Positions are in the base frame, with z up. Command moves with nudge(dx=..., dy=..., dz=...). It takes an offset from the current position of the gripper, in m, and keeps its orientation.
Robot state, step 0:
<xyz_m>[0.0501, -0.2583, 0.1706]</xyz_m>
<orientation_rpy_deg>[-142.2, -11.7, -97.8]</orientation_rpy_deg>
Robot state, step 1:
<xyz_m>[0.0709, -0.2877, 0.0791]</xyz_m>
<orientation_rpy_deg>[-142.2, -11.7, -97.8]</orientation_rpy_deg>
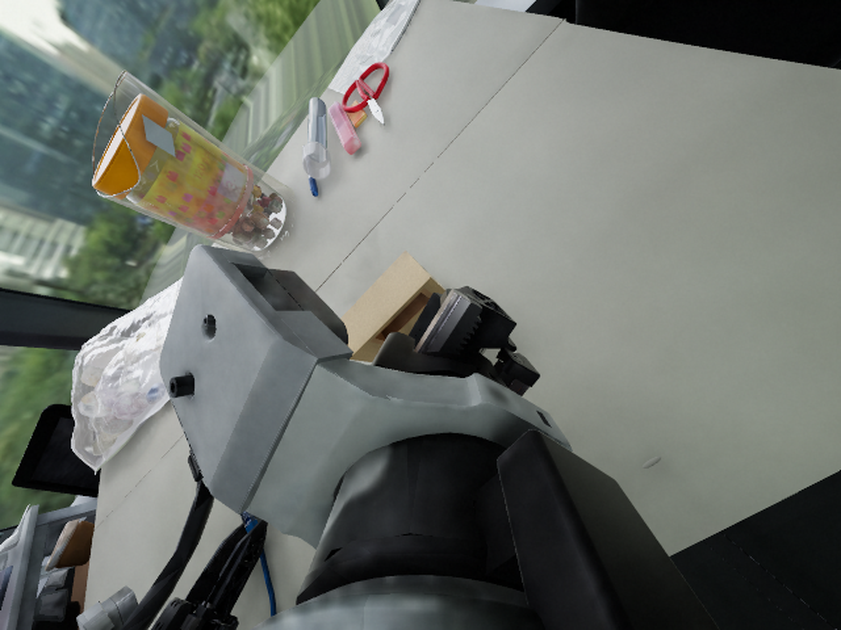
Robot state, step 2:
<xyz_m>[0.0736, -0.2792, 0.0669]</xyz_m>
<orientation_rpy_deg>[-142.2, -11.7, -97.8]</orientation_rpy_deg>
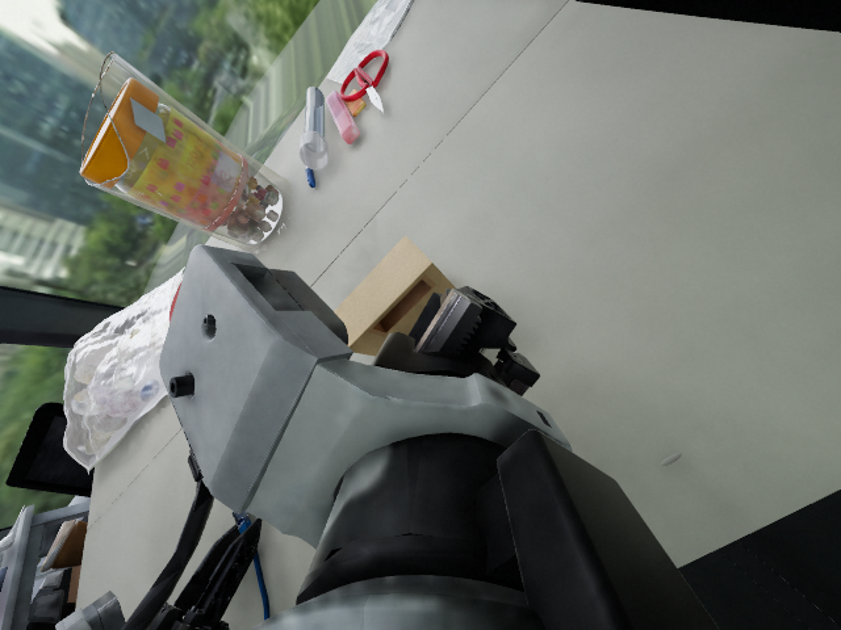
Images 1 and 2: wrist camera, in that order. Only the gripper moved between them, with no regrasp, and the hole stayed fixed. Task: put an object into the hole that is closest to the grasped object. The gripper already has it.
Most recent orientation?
[-142.2, -11.7, -97.8]
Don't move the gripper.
nudge(dx=0.0000, dy=0.0000, dz=0.0000)
